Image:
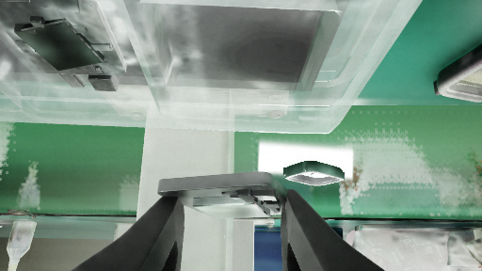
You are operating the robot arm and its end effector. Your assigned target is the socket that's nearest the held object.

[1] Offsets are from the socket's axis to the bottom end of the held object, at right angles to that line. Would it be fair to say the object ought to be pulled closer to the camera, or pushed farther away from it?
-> pulled
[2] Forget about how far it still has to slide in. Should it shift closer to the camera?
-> Yes
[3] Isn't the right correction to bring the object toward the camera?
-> Yes
